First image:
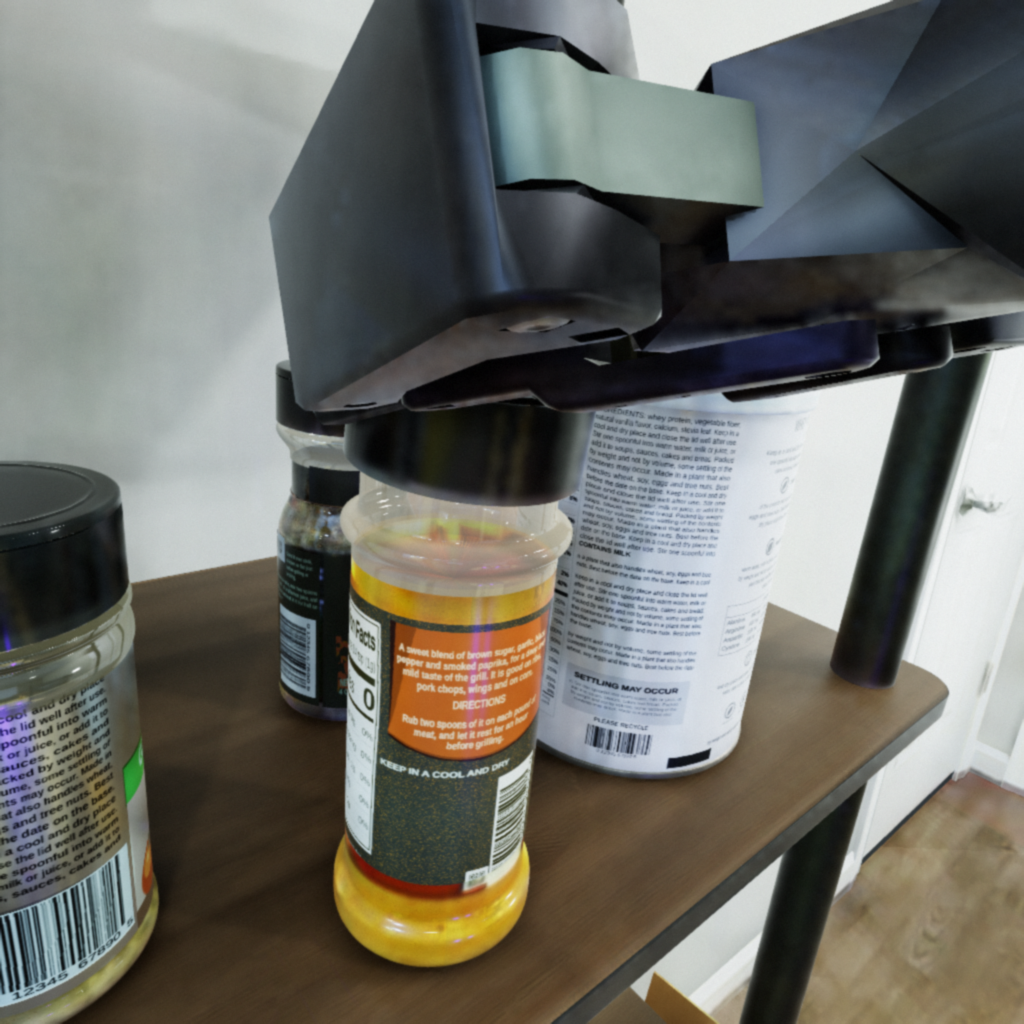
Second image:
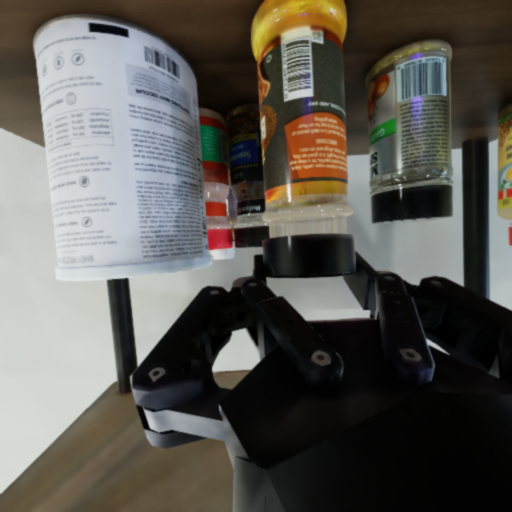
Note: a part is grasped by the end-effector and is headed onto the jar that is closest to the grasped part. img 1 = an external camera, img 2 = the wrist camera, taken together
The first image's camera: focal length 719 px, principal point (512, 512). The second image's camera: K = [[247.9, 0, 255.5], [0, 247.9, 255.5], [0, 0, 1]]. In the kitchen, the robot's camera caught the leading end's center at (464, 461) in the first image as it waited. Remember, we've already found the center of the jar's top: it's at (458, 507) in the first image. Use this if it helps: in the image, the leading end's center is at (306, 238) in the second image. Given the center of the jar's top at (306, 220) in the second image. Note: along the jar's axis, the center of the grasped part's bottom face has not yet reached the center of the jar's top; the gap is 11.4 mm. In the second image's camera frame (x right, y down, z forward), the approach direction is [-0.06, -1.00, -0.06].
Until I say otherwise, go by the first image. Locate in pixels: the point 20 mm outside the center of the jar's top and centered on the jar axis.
(464, 424)
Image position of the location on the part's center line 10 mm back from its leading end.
(470, 419)
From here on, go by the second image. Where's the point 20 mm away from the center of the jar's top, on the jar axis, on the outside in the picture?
(307, 252)
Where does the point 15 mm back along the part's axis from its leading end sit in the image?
(307, 263)
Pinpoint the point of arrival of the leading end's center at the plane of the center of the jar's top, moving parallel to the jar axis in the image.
(305, 220)
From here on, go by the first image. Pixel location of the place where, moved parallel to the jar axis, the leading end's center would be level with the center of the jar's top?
(460, 507)
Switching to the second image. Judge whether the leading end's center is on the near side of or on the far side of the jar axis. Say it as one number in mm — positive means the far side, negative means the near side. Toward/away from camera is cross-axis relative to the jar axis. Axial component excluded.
-0.3
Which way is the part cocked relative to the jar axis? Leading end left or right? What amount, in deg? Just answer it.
0°
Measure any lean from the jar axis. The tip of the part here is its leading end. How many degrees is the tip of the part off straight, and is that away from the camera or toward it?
5°, away from the camera
